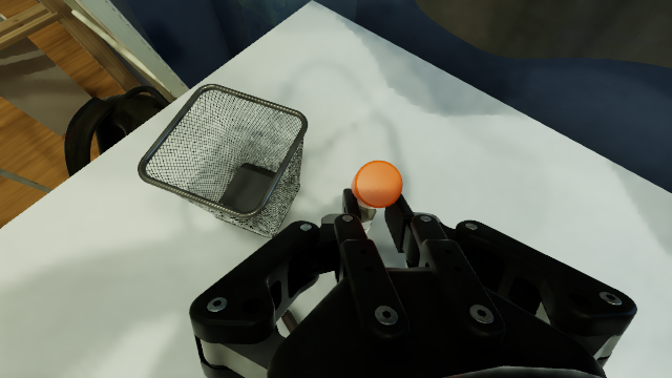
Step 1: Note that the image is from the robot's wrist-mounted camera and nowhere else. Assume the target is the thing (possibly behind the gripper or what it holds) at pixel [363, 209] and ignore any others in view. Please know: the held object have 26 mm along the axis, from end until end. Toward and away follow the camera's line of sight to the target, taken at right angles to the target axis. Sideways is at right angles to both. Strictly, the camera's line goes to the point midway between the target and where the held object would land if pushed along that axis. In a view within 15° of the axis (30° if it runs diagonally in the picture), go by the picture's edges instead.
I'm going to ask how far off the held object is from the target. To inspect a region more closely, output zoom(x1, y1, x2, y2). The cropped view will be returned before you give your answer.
zoom(320, 140, 430, 250)
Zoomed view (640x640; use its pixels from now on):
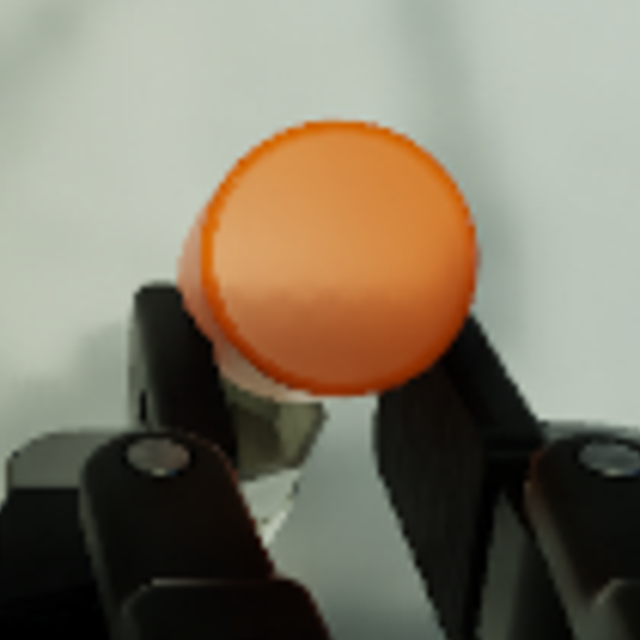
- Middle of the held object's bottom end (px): x=295, y=282
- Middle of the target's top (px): x=250, y=407
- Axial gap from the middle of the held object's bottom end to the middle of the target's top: 38.1 mm
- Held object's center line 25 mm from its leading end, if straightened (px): x=335, y=166
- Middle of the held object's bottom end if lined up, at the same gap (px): x=293, y=280
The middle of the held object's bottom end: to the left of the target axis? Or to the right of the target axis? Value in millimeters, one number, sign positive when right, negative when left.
0.2
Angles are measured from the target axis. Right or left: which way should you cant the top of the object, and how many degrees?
Left, 6.5 degrees
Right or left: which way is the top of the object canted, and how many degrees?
Right, 6.5 degrees
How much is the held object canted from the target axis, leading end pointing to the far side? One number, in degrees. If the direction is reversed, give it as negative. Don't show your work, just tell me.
18.2
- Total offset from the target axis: 0.3 mm
